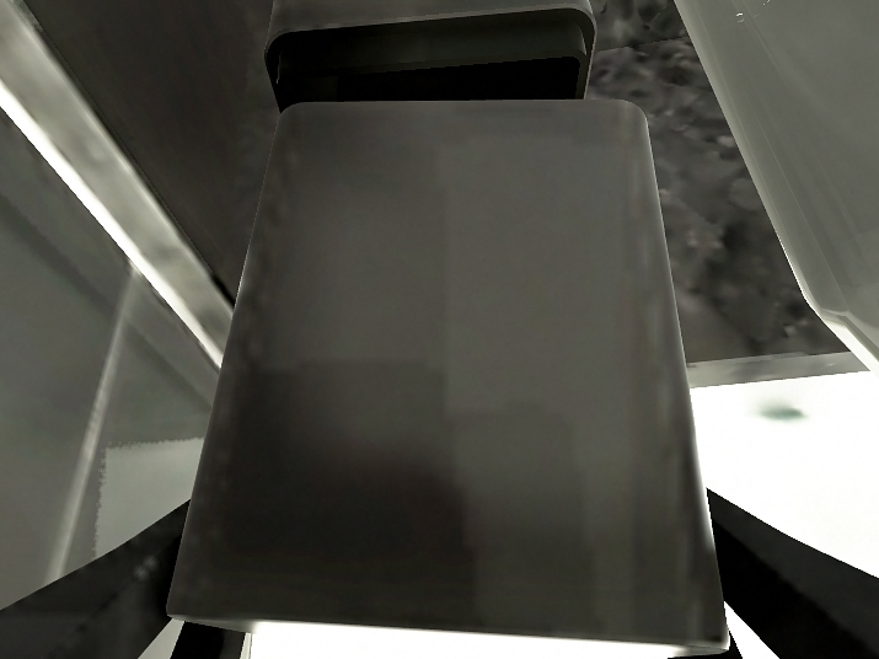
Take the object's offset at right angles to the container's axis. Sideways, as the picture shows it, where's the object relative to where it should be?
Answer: Too far right
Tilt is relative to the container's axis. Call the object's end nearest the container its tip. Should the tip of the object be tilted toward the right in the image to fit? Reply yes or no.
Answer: no
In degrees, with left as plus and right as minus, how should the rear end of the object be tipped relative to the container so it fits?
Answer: -5.4°
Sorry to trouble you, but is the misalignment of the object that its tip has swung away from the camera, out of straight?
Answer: No
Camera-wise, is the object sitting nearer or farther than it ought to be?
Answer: farther
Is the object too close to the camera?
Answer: No.
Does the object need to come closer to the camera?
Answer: Yes.
